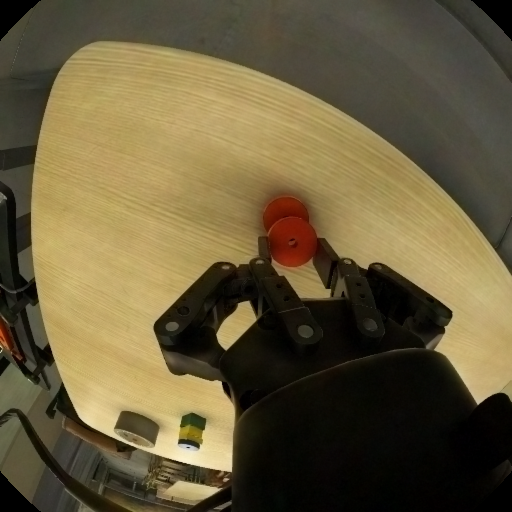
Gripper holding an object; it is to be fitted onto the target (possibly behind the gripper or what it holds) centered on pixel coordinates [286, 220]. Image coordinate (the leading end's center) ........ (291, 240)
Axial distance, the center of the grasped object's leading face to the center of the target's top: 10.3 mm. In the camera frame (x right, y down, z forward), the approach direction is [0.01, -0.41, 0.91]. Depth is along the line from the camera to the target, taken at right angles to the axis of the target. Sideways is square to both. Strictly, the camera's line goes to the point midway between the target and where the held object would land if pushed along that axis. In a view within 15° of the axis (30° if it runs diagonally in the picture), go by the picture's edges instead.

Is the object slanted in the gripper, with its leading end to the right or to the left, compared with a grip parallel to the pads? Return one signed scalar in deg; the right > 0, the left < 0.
1
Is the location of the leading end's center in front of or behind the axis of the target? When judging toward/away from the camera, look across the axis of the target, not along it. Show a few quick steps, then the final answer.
Leading end at (291, 240), target at (286, 220)
Gap along the axis ≈ 10.3 mm
Pushed straight on, it lands at (289, 236)
Its miss has a component of 15.7 px away from the viewer
Scale that way ≈ 1.21 px/mm
Offset = 15.7 / 1.21 = 13.0 mm
=> behind
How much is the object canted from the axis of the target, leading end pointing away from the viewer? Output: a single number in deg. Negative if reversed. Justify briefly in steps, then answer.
Leading end at (291, 240)
10 mm back along its center line: (293, 243)
If it were straight, that would be at (292, 245)
The difference has a component of 1.9 px toward the viewer
At about 1.3 px/mm, that's 1.9 / 1.3 = 1.5 mm
Its tail end leans asin(1.5 / 10) = 9° that way, so its leading end points away from the viewer
=> 9
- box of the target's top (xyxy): [263, 197, 309, 242]
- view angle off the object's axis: 15°
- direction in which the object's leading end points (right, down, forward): [-0.02, -0.25, 0.97]
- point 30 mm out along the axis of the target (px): (291, 232)
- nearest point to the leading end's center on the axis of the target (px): (287, 224)
